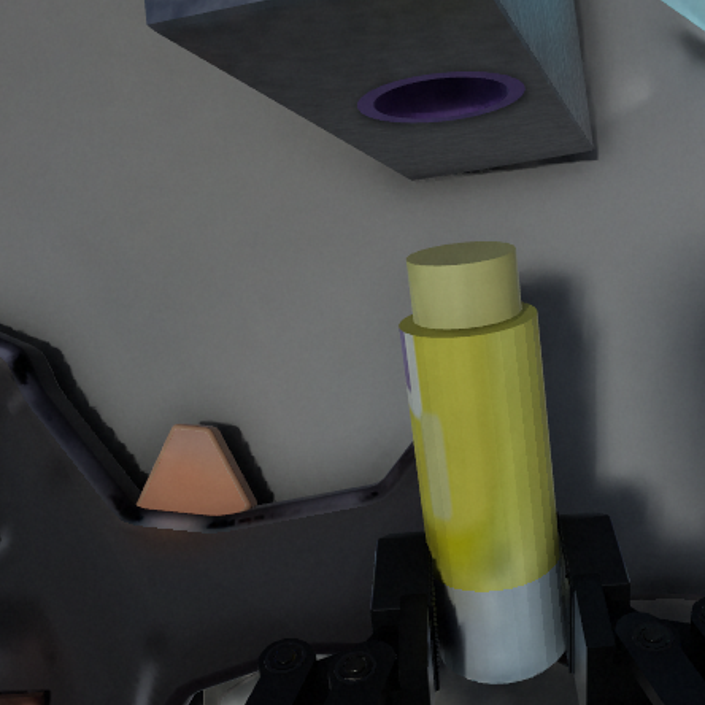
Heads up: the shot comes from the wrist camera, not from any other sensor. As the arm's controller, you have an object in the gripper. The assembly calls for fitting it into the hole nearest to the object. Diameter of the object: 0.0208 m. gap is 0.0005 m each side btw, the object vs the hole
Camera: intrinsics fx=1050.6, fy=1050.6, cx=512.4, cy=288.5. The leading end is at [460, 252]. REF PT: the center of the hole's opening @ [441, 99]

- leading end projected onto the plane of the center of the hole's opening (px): [439, 78]
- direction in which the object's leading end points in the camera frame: [-0.10, -0.97, -0.23]
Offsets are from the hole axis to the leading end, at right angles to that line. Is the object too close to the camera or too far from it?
Too close
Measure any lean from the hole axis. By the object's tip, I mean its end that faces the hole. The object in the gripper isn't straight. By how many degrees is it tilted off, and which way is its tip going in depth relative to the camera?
19.2°, tip toward the camera
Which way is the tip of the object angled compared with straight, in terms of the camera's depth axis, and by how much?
Toward the camera, 19.2°
